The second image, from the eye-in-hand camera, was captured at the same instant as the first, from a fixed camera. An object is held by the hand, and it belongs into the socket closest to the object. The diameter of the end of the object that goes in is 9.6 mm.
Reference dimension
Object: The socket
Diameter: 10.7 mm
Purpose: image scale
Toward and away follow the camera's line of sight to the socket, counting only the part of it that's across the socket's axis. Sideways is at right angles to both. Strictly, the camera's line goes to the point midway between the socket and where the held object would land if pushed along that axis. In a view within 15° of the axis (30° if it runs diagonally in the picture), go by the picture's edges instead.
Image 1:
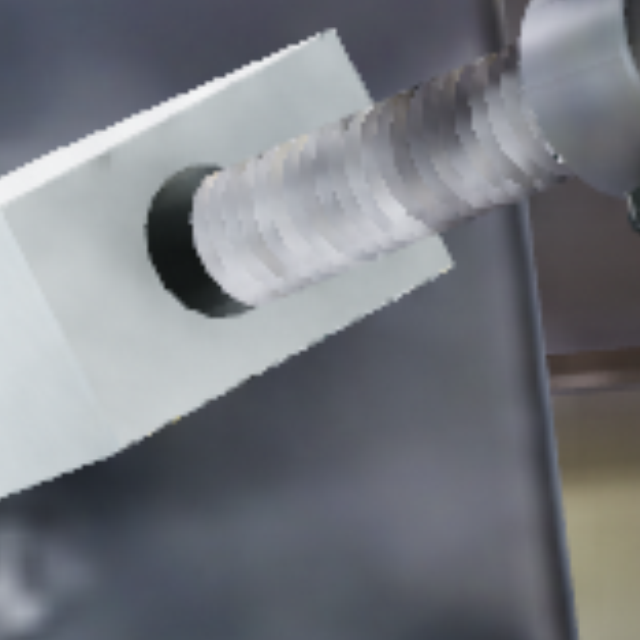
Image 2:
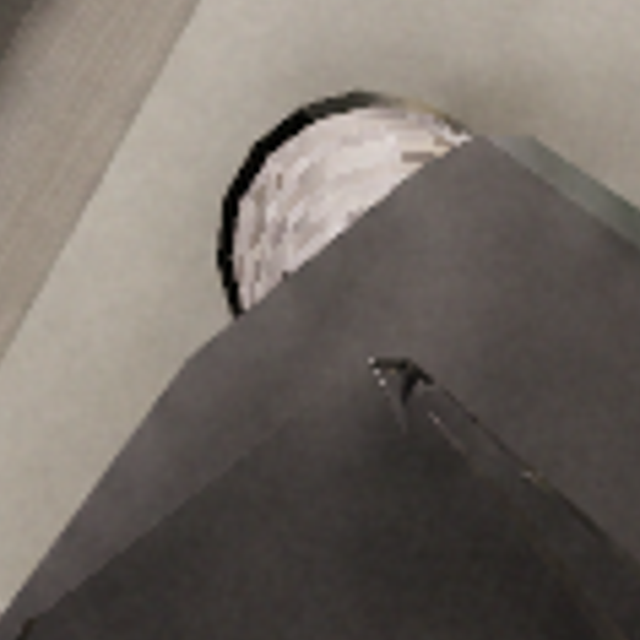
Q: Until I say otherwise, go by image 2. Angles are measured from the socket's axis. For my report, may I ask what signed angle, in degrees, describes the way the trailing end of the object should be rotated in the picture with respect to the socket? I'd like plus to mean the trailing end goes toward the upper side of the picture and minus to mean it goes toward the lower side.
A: +11.6°
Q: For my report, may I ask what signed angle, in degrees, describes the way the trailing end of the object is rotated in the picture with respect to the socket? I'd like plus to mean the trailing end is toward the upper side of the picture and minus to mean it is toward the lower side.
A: -11.6°
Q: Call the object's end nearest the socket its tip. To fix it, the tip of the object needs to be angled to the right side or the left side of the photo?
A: It needs to be angled to the left side.
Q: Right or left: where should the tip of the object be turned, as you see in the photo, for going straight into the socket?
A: left
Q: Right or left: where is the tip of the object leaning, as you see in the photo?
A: right
